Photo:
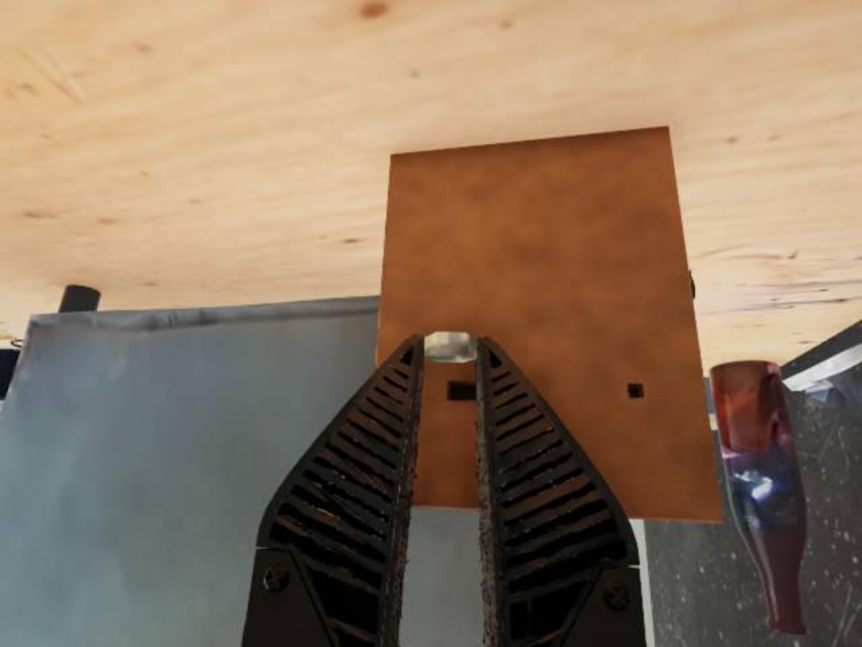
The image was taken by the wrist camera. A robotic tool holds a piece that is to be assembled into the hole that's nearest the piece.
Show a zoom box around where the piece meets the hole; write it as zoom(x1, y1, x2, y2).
zoom(380, 280, 520, 420)
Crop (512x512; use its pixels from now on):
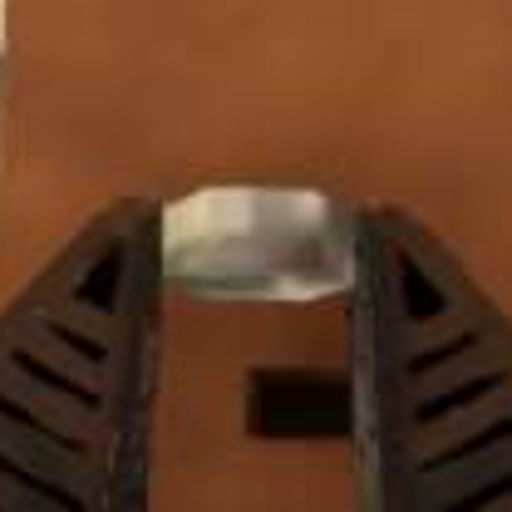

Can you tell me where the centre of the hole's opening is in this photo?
(323, 402)

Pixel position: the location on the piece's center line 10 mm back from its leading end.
(260, 231)

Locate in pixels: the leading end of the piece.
(257, 265)

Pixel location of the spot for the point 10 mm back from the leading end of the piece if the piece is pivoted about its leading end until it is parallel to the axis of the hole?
(231, 226)

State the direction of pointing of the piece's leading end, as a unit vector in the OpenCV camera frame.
[0.02, 0.28, 0.96]

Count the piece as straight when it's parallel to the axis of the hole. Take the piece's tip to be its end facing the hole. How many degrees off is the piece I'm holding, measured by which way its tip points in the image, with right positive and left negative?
-10.7°

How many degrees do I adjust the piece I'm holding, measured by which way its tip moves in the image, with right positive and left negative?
10.7°

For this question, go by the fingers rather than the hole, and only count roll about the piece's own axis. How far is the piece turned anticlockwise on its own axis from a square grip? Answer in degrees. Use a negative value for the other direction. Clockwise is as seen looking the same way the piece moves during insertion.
+0.5

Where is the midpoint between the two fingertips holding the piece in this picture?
(260, 219)

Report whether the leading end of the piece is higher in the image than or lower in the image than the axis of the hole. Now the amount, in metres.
0.0036 m higher

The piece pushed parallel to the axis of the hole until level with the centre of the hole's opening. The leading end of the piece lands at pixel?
(321, 362)
